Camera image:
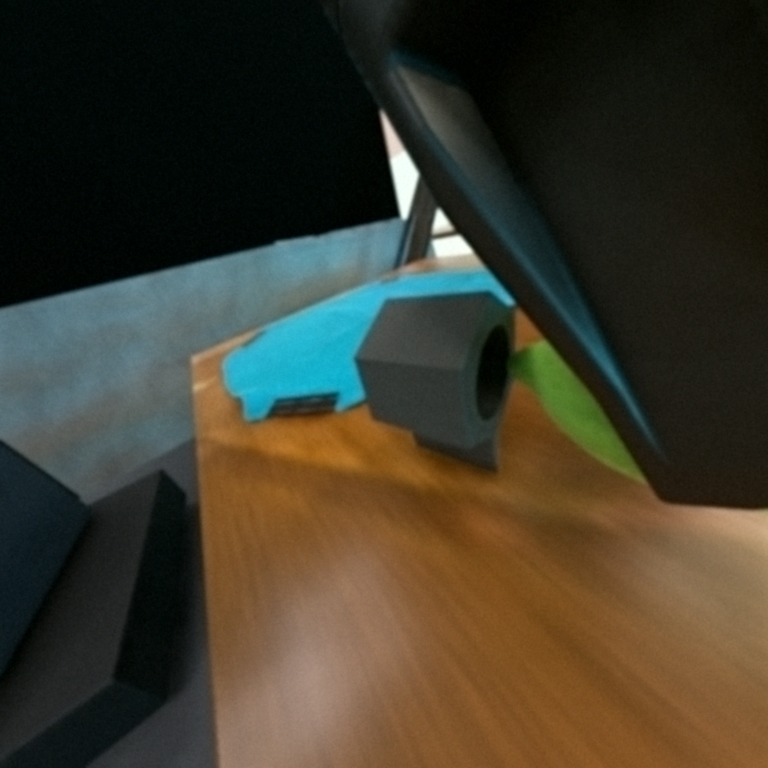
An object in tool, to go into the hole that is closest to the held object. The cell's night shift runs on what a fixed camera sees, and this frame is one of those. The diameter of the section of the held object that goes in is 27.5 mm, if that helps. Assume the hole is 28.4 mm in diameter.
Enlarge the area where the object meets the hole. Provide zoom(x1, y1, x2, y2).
zoom(450, 280, 630, 460)
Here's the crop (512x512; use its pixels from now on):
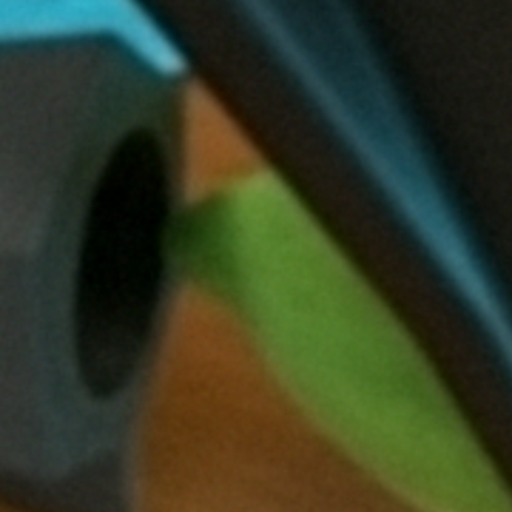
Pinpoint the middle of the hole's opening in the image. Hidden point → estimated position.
(127, 266)
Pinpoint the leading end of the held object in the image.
(162, 235)
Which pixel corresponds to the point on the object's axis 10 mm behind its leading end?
(270, 247)
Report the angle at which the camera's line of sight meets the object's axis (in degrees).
78°
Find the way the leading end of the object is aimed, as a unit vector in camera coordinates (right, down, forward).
[-0.79, -0.17, 0.59]
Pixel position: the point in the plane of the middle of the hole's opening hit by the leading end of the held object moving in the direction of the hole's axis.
(147, 233)
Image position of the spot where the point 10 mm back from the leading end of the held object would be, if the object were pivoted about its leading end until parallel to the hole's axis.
(270, 244)
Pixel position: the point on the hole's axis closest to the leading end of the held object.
(142, 268)
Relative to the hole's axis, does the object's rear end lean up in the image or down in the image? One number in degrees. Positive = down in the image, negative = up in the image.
2
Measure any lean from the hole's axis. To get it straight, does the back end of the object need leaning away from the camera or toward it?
Toward the camera
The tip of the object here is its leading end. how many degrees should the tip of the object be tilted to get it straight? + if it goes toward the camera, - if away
-3°
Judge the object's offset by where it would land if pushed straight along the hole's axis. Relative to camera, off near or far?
Far
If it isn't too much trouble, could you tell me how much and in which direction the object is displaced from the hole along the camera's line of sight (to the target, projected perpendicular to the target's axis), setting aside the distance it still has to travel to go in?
5 mm away from the camera
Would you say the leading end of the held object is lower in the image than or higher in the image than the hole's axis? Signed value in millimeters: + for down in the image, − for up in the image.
-4
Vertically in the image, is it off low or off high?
High
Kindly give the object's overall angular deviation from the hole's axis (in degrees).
3°
